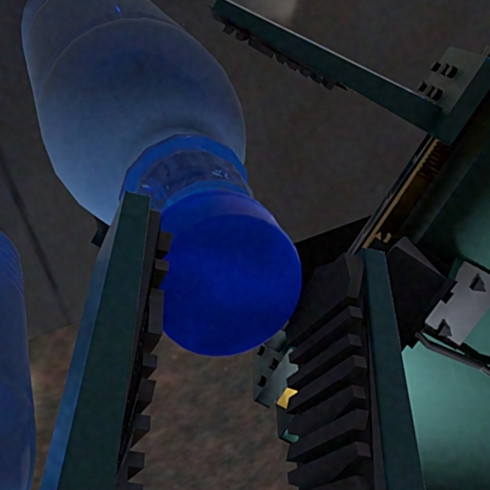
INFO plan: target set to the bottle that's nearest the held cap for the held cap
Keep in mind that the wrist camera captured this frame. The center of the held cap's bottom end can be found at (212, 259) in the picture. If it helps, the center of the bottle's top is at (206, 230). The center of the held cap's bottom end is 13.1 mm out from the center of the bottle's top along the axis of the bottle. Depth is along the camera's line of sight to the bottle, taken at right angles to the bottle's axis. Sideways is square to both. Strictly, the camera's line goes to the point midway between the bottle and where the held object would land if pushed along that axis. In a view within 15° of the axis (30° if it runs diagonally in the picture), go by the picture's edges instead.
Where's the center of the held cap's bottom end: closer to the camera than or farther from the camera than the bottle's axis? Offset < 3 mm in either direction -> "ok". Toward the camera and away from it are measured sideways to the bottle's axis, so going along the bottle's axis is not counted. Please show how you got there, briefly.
Leading end at (212, 259), bottle at (206, 230)
Gap along the axis ≈ 13.1 mm
Pushed straight on, it lands at (194, 228)
Its miss has a component of 8.2 px closer to the camera
Scale that way ≈ 3.88 px/mm
Offset = 8.2 / 3.88 = 2.1 mm
Answer: ok

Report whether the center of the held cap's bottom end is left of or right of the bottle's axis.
left

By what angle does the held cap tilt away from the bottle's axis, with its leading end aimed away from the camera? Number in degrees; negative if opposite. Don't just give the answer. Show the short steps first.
If it were straight, the held cap would be seen about 37° from end-on
It's seen about 29° from end-on
Its tail end leans 37 - 29 = 8° closer to the camera, so its leading end points farther from the camera
Answer: 8
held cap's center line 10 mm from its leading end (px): (225, 282)
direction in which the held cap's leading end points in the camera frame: [-0.24, -0.35, 0.91]
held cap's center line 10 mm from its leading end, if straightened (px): (228, 288)
